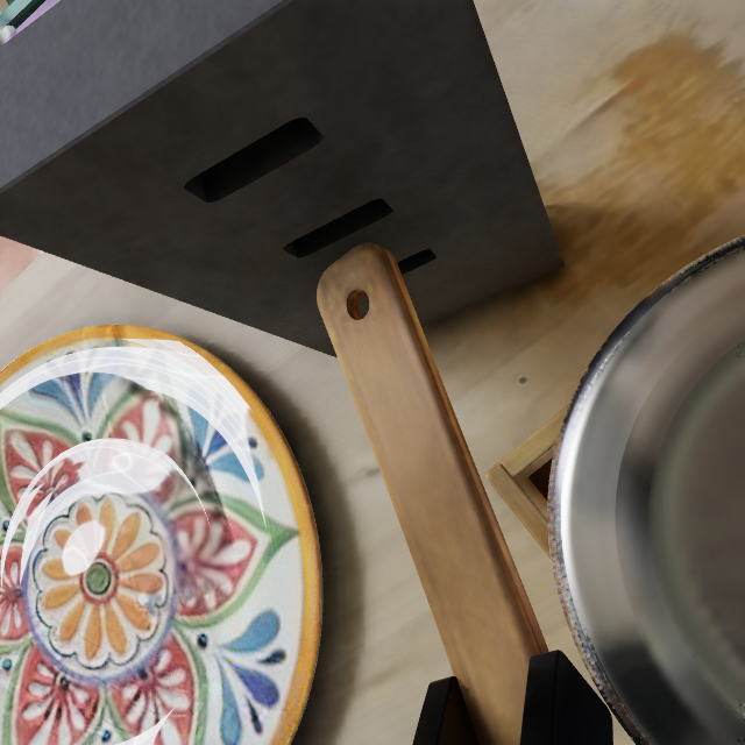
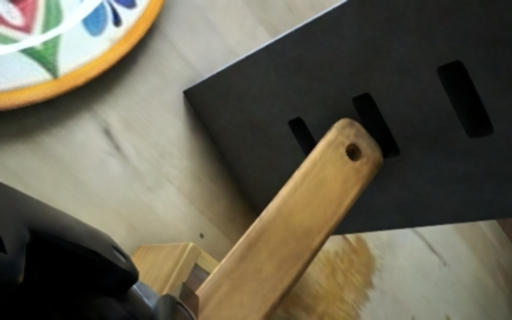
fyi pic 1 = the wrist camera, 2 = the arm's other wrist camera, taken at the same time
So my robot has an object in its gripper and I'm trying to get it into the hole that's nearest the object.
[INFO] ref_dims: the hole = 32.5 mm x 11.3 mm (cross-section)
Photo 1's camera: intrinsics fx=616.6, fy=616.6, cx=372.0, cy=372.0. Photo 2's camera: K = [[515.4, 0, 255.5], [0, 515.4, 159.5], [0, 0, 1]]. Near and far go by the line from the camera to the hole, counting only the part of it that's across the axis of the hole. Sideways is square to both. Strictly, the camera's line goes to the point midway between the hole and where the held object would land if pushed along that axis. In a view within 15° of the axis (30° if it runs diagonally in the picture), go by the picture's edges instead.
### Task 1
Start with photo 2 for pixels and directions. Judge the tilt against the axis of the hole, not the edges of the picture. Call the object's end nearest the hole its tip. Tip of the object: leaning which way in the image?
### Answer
Left

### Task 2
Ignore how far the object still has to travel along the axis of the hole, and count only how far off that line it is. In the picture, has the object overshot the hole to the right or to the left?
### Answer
It has overshot to the left.

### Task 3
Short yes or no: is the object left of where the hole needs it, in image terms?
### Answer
Yes

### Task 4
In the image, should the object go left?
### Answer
No

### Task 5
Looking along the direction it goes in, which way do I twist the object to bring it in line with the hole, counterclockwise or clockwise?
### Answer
Twist it 15° clockwise.

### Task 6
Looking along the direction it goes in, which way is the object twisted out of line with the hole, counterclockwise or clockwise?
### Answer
It's twisted 15° counterclockwise out of line.
